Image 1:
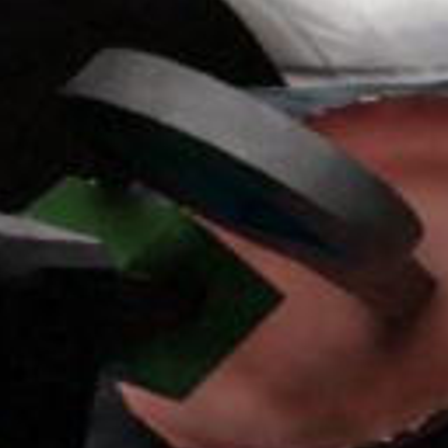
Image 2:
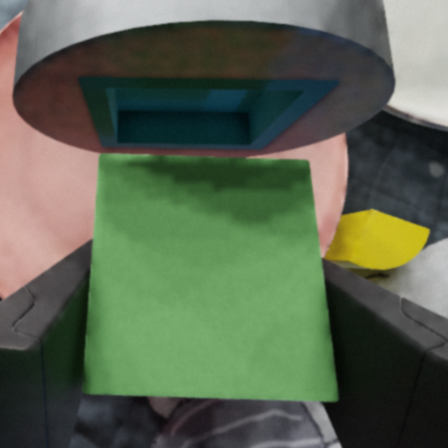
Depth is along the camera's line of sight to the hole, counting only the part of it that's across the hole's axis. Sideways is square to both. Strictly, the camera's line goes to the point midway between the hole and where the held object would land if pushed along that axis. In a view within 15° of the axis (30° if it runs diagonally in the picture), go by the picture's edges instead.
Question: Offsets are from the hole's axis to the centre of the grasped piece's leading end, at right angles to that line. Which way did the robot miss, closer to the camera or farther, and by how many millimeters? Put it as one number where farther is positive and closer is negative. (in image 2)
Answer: -4.2 mm

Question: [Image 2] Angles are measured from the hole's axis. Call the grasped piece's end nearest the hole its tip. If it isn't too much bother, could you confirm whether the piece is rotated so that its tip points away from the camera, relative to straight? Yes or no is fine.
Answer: Yes

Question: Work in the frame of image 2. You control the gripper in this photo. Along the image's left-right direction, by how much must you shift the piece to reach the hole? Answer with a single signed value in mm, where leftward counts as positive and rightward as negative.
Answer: -0.7 mm

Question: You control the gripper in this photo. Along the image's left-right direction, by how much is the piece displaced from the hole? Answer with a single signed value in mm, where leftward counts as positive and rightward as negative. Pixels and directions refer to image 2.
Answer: +0.7 mm

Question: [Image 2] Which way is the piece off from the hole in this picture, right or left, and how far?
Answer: Left, 0.7 mm
